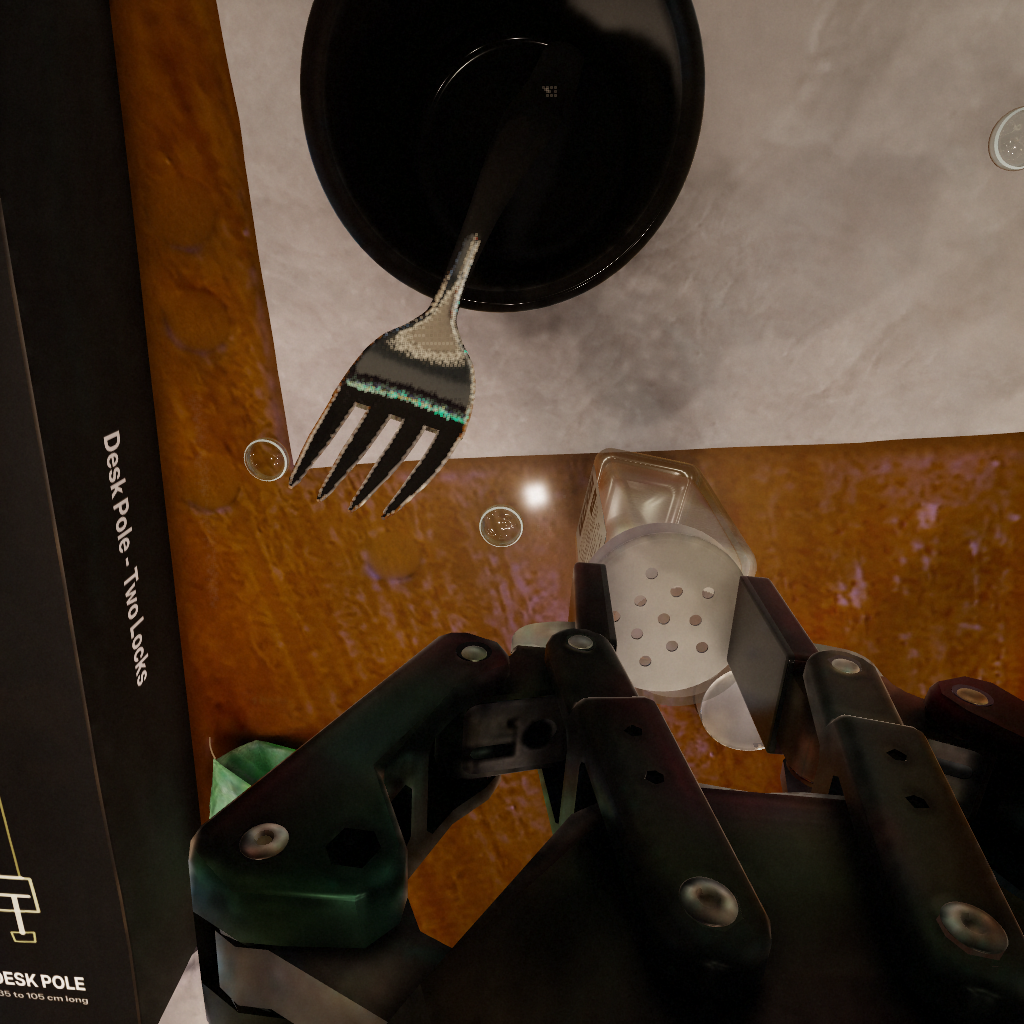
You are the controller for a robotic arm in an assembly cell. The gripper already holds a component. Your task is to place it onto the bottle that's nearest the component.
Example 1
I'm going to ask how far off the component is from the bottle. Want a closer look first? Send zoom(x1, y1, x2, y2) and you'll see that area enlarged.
zoom(470, 400, 850, 780)
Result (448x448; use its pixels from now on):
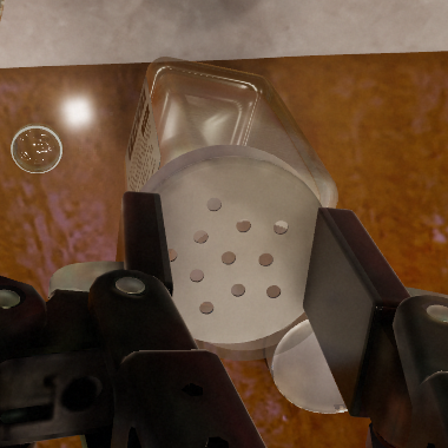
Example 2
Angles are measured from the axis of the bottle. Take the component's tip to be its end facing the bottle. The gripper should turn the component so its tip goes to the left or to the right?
So the tip goes to the right.
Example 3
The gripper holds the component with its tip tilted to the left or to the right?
The tip is tilted to the left.
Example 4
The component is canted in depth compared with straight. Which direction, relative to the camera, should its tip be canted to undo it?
Toward the camera
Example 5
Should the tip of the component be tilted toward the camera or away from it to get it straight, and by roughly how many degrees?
Toward the camera, 5°
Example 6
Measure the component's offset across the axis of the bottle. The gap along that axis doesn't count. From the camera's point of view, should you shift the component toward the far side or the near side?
The far side
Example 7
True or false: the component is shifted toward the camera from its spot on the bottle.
True
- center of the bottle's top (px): (246, 288)
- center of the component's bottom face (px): (223, 237)
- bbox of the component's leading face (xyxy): [125, 144, 322, 324]
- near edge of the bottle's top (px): (224, 212)
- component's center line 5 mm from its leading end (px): (226, 246)
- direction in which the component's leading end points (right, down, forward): [0.05, -0.27, 0.96]
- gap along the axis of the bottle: 3 mm
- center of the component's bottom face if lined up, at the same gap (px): (248, 295)
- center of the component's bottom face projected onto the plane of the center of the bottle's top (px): (221, 230)
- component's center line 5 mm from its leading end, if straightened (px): (226, 248)
